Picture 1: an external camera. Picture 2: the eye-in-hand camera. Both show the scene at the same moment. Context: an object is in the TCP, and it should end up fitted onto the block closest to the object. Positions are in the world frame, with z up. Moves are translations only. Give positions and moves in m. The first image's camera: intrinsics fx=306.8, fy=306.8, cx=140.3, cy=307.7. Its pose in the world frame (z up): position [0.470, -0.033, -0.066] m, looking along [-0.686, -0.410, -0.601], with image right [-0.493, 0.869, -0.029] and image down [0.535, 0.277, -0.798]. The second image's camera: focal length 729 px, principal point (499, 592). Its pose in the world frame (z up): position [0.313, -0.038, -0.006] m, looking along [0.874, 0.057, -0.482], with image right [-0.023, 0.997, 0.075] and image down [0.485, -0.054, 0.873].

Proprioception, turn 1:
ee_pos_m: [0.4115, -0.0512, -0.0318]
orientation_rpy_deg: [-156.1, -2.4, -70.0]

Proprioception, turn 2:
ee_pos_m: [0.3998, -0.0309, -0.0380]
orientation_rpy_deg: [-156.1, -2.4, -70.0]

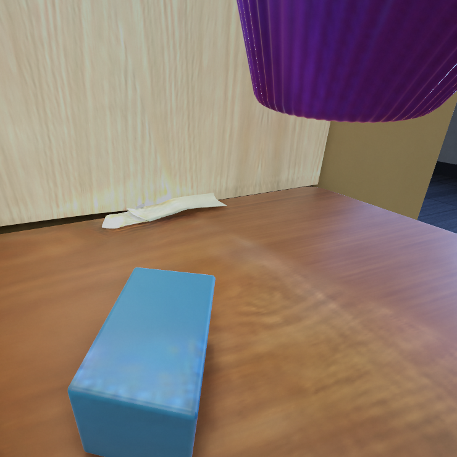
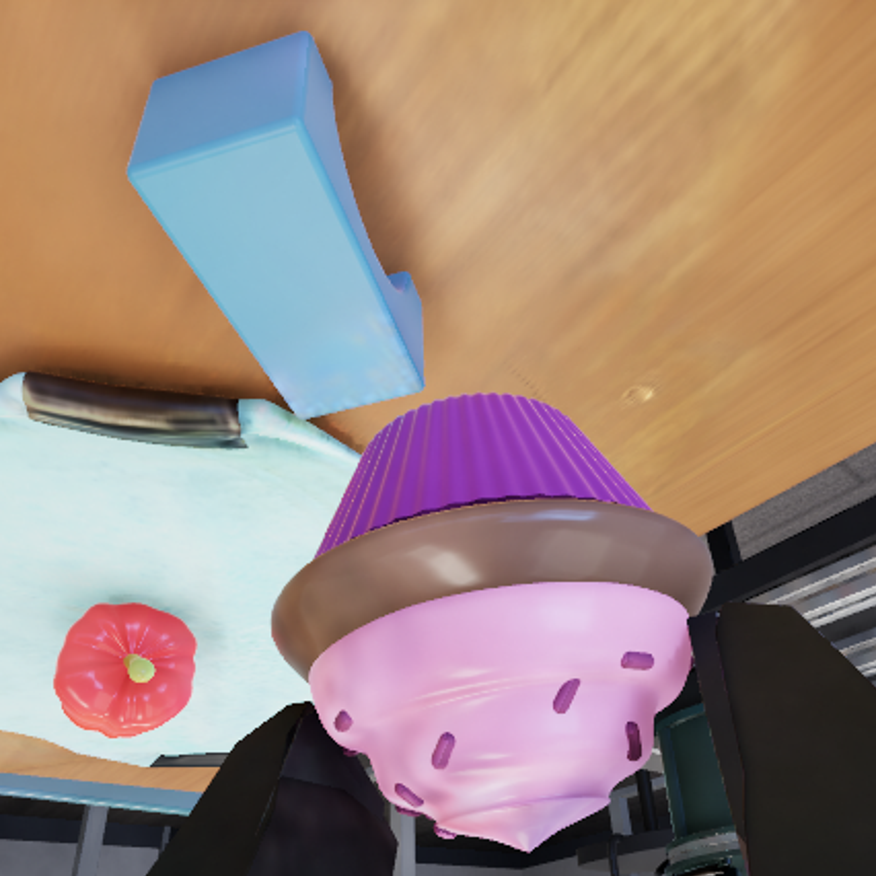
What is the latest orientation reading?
[-156.1, -2.4, -70.0]

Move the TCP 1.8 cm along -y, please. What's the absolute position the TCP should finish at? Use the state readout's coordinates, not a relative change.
[0.3998, -0.0489, -0.0380]

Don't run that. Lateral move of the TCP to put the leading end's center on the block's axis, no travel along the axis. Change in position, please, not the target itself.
[0.0157, -0.0298, 0.0000]
